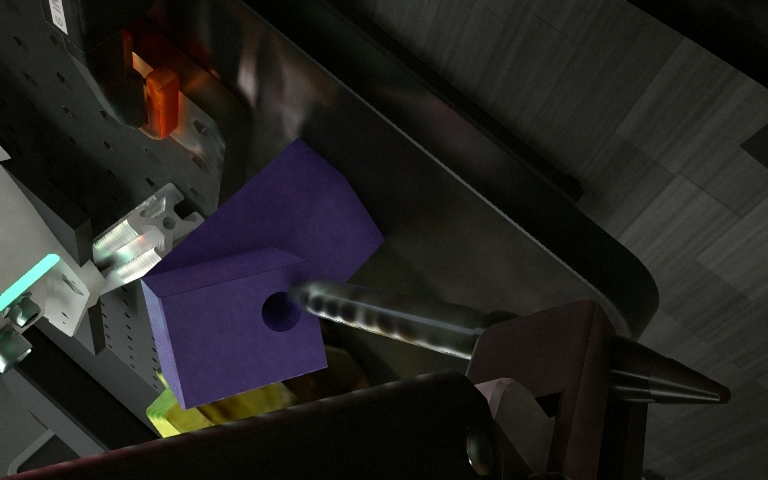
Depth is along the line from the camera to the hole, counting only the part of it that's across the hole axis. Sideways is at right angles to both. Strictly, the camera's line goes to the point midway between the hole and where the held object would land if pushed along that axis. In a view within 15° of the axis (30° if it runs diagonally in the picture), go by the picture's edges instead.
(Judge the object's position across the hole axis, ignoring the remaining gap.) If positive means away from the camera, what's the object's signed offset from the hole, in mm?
+1 mm

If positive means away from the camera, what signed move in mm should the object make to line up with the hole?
-1 mm

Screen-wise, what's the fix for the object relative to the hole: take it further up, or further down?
Take it further down on the screen.

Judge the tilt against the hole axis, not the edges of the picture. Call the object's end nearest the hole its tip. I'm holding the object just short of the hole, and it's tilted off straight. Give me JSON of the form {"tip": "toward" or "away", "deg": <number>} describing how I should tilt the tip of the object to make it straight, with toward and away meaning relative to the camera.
{"tip": "away", "deg": 3}

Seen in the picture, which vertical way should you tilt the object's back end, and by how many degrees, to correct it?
Down, 5°
